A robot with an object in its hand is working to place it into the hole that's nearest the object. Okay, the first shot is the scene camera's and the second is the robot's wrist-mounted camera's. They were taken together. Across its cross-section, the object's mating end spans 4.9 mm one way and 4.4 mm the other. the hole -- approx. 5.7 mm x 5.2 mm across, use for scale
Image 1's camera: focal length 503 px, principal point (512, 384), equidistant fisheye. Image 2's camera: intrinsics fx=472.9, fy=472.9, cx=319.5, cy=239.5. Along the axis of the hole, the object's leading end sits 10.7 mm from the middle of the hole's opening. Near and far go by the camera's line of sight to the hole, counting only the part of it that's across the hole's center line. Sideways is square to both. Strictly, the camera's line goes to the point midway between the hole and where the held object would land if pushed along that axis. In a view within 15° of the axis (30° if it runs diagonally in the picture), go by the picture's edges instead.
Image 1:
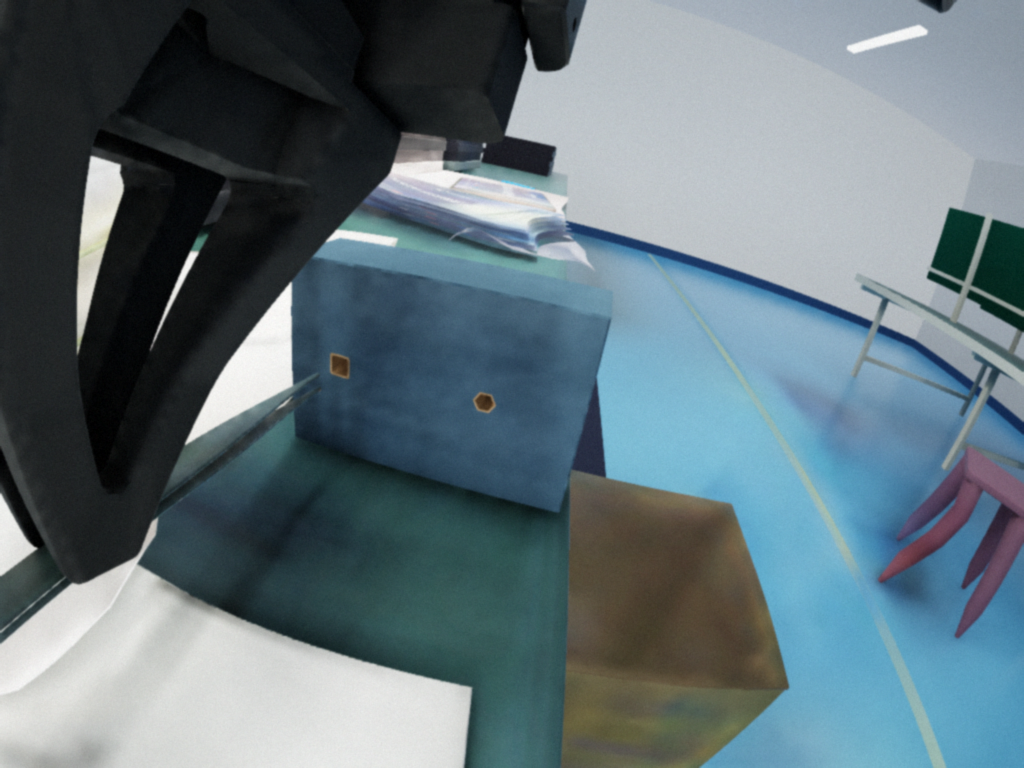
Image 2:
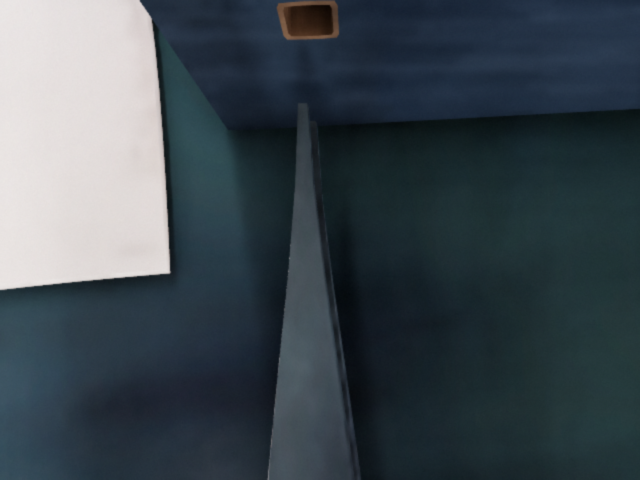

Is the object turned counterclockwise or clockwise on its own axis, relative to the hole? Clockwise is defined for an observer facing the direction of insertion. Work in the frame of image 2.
Counterclockwise
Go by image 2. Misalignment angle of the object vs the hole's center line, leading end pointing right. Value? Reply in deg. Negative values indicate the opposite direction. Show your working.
Leading end at (308, 113)
30 mm back along its center line: (312, 407)
If it were straight, that would be at (315, 402)
The difference has a component of 2.7 px left
At about 10.48 px/mm, that's 2.7 / 10.48 = 0.3 mm
Its back end leans asin(0.3 / 30) = 1° that way, so its leading end points right
Final answer: 1
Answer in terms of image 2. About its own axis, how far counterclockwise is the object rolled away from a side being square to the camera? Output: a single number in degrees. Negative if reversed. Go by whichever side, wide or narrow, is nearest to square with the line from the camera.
14
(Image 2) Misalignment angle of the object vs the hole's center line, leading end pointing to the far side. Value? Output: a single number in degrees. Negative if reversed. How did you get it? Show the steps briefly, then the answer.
Leading end at (308, 113)
30 mm back along its center line: (312, 407)
If it were straight, that would be at (315, 402)
The difference has a component of 5.7 px to the near side
At about 2.01 px/mm, that's 5.7 / 2.01 = 2.8 mm
Its back end leans asin(2.8 / 30) = 5° that way, so its leading end points to the far side
Final answer: 5
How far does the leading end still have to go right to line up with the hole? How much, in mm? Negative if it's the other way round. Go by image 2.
0.4
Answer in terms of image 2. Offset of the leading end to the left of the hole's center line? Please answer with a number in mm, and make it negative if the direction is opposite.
0.4
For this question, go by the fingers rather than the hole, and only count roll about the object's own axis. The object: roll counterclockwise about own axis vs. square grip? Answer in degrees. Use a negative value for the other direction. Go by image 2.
10
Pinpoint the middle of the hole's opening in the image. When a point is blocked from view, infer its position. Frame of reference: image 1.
(339, 365)
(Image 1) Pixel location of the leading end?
(319, 381)
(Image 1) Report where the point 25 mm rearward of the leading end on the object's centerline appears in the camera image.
(264, 416)
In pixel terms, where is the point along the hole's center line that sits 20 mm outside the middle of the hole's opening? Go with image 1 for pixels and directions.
(302, 395)
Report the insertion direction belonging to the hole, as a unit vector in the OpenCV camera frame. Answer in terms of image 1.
[0.20, -0.41, 0.89]
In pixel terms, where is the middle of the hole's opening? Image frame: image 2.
(309, 21)
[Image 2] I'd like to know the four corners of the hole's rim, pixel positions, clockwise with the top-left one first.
(282, 6), (331, 3), (333, 34), (289, 37)
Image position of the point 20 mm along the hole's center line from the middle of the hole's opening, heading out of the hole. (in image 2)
(314, 196)
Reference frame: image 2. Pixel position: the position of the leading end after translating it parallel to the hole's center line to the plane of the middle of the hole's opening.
(305, 22)
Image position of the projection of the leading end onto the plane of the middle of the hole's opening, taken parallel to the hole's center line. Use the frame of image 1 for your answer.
(338, 366)
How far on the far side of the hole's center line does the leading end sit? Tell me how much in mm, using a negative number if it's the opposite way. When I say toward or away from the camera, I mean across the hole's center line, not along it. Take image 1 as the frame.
0.4
